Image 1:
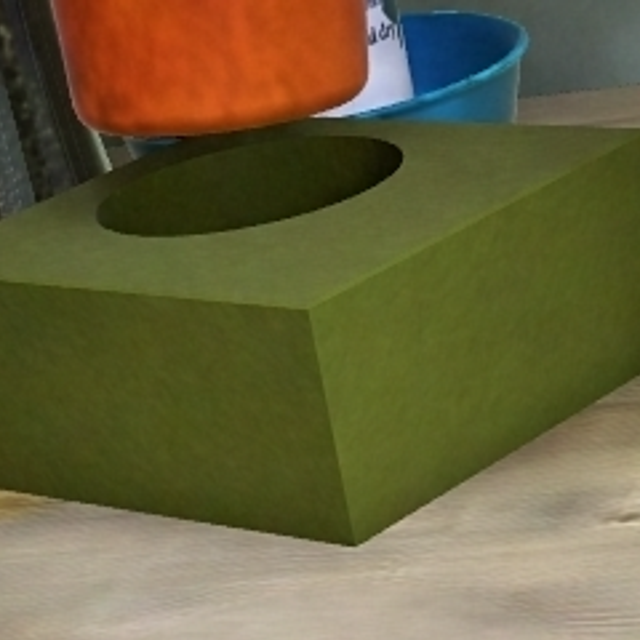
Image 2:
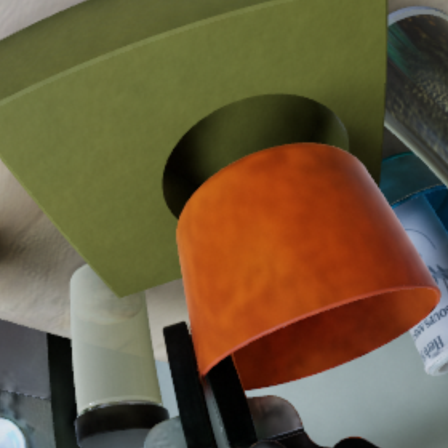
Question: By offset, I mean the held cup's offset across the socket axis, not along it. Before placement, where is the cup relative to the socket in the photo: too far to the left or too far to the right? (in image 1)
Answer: It's too far to the left.
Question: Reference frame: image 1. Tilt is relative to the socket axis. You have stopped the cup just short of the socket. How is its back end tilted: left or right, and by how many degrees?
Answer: Right, 4°
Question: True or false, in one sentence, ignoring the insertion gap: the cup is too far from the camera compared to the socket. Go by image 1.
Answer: False, it is not too far from the camera.
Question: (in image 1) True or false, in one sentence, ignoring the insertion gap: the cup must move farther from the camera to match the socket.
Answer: True, it must move farther from the camera.
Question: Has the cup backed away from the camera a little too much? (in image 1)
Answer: No
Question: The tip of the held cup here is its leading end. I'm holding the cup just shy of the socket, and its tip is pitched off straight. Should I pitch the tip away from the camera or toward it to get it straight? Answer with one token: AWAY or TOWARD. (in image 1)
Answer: AWAY
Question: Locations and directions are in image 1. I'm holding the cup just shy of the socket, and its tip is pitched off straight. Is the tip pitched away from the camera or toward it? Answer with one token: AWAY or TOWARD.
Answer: TOWARD
